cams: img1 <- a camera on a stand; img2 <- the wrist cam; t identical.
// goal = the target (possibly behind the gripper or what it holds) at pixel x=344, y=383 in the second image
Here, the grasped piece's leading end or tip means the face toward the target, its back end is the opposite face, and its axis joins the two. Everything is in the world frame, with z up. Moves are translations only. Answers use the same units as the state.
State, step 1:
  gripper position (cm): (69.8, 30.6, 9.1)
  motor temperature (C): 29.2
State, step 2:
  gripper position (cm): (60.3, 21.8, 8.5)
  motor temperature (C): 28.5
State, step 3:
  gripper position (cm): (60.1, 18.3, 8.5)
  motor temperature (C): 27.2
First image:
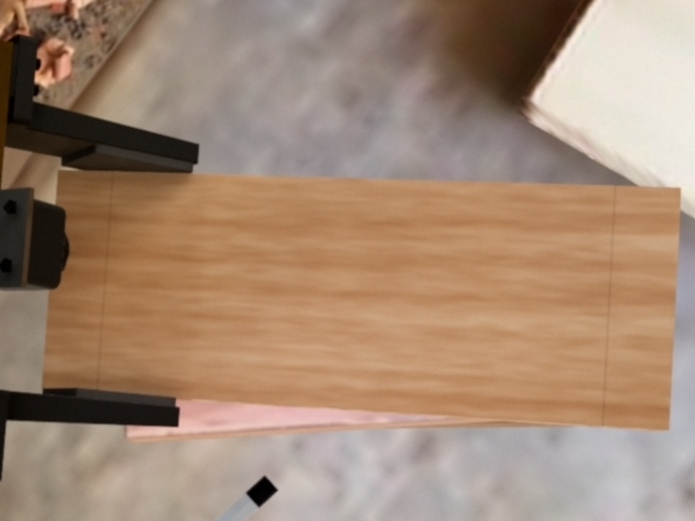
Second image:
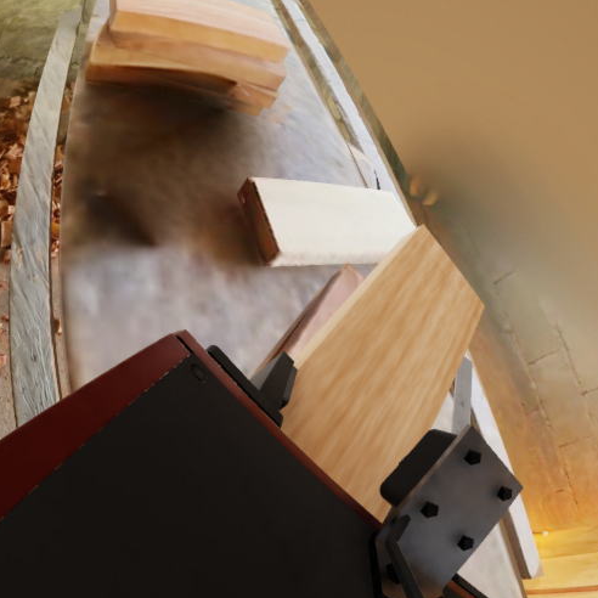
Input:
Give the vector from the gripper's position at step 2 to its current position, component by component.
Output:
(-0.2, -3.5, 0.0)
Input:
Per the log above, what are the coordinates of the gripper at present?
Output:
(60.1, 18.3, 8.5)
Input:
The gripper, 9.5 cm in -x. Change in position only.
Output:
(-9.5, 0.0, 0.0)
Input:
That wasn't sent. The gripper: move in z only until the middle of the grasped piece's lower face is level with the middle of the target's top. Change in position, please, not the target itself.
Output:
(0.0, 0.0, -2.9)
